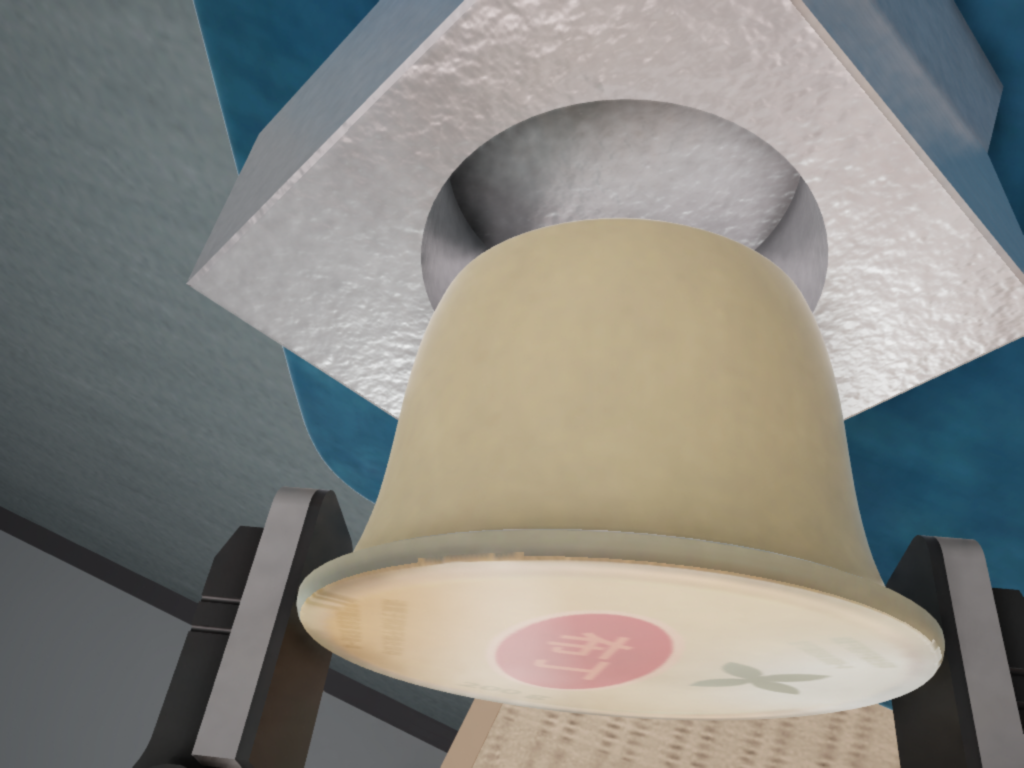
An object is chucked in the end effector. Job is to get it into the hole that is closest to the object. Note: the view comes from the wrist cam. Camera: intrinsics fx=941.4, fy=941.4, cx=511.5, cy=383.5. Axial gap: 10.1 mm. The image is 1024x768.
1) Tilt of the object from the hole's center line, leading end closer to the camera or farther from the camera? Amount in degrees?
closer, 13.5°

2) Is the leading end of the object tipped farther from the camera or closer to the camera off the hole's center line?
closer

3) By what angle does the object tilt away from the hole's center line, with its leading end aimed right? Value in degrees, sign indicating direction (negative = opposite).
+1.3

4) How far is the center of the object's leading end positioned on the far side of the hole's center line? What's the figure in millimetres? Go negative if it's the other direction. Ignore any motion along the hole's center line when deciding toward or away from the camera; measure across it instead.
+0.3

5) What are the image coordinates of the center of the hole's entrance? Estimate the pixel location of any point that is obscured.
(619, 279)

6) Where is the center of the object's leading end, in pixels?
(621, 324)

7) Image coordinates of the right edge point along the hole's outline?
(825, 280)

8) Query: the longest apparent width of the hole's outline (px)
407 px

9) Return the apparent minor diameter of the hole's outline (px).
310 px

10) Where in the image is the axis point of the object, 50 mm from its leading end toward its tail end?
(606, 660)

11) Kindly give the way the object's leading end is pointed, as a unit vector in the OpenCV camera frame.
[0.09, -0.87, 0.48]

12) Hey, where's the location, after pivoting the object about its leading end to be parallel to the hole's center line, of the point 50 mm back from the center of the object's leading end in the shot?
(616, 625)

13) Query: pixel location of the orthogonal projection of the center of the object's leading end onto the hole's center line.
(618, 323)

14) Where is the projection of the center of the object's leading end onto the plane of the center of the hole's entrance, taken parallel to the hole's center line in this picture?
(622, 280)
